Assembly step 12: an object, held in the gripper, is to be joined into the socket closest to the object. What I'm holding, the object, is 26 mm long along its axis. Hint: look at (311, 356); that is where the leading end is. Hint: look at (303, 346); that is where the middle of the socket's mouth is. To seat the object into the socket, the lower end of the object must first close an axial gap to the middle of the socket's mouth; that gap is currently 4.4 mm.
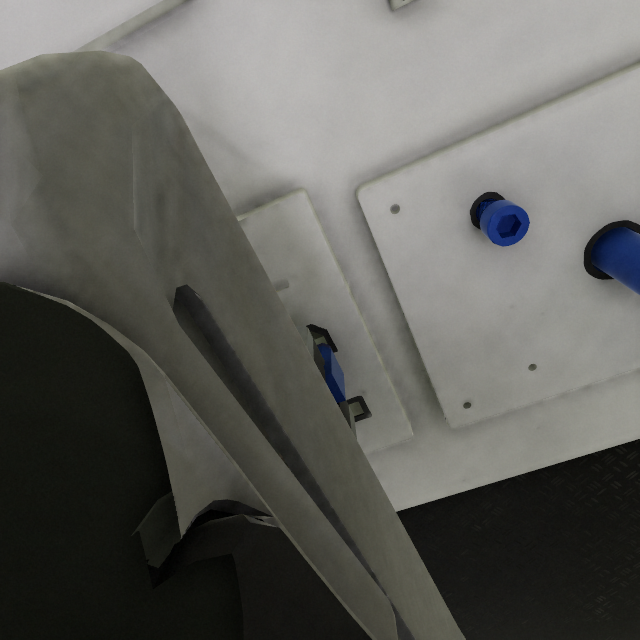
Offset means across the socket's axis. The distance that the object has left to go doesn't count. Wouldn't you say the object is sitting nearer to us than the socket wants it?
No

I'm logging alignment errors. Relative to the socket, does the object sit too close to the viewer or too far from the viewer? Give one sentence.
It sits too far from the viewer.

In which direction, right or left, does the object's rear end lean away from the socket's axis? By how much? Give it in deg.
0 degrees

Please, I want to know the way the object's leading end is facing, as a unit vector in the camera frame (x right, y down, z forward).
[0.01, -0.46, 0.89]

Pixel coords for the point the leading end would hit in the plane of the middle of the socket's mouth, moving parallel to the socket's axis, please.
(312, 350)
